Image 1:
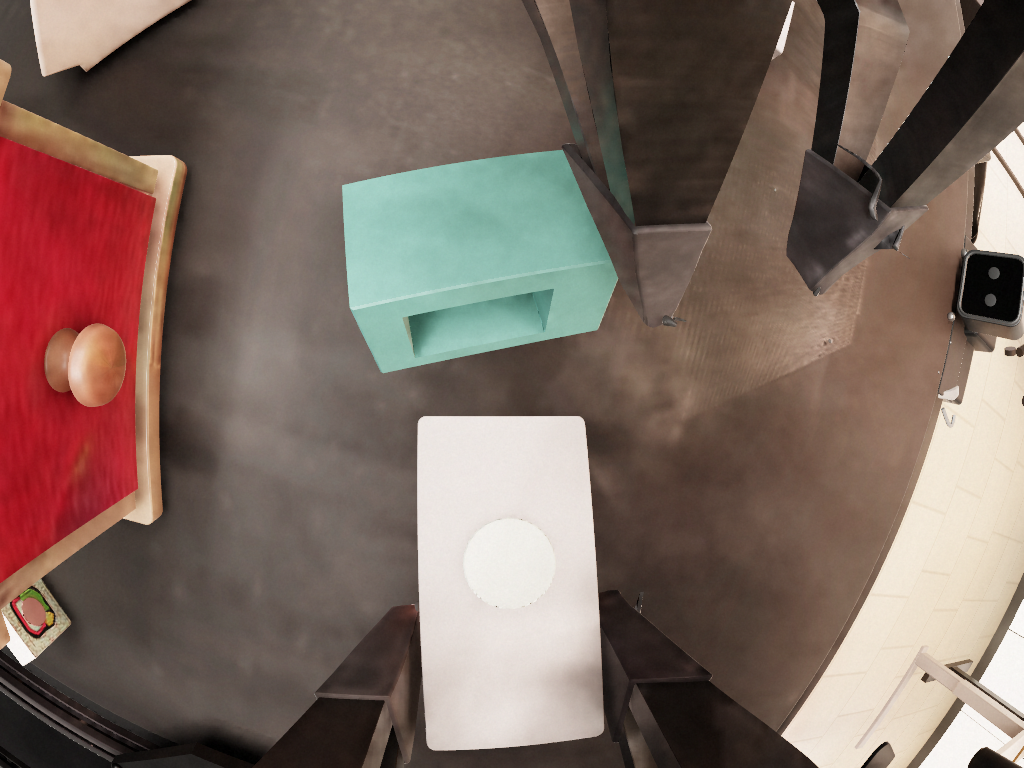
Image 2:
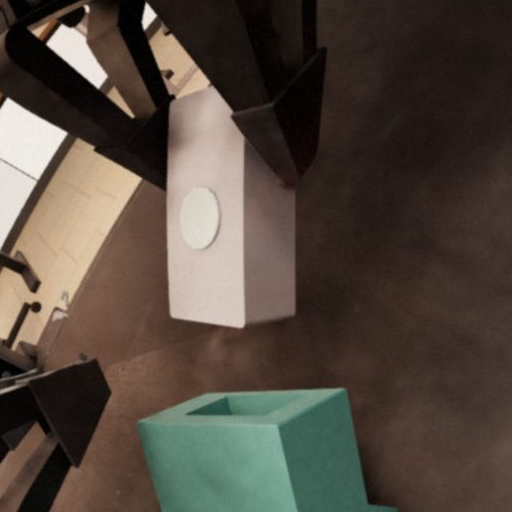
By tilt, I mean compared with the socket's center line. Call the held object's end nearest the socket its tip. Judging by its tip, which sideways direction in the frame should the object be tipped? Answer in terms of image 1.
Left

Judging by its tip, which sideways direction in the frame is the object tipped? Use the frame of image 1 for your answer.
Right

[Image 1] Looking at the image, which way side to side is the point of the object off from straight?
Right

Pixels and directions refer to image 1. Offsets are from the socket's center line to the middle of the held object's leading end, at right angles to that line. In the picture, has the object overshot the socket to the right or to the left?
It has overshot to the left.

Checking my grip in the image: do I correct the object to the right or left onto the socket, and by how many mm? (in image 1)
Right, 2 mm
